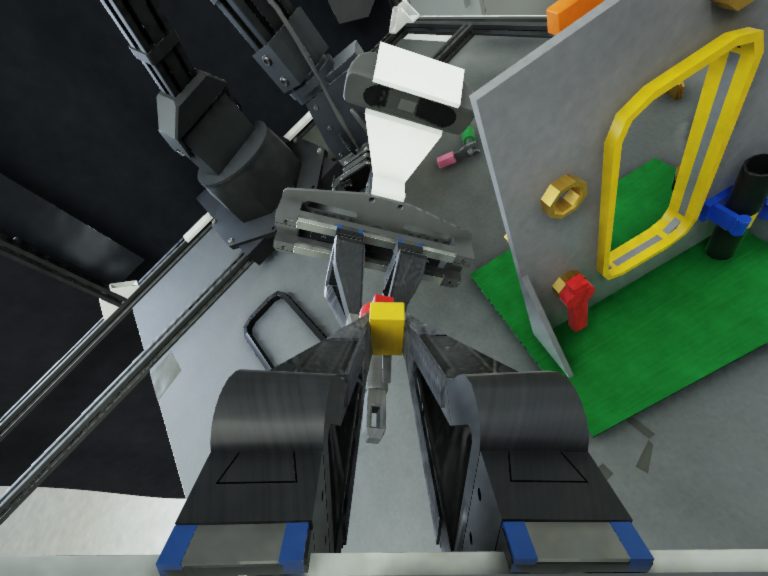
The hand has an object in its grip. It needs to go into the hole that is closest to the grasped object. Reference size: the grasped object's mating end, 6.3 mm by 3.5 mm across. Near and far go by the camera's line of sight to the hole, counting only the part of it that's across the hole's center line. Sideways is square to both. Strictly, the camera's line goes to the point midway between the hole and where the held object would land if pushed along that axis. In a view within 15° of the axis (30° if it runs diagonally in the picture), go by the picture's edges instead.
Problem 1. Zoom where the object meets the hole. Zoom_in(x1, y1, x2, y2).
zoom_in(350, 330, 470, 450)
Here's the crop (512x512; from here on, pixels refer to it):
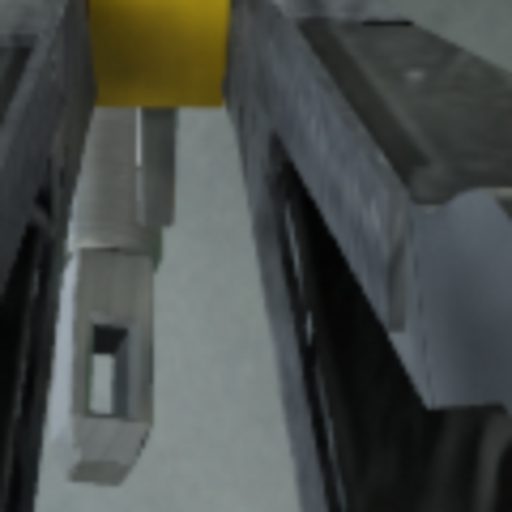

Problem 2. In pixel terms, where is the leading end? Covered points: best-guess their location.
x=156, y=212

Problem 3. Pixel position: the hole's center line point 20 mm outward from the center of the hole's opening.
x=164, y=280

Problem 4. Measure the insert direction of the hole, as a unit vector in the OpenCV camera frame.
[-0.27, 0.66, 0.70]

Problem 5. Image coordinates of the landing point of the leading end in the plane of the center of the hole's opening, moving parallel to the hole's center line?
x=116, y=282

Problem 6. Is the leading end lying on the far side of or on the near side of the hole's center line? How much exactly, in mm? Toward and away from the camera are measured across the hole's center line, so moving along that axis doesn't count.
8 mm to the far side

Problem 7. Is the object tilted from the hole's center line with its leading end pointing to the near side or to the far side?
far side

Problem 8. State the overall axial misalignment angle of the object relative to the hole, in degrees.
16
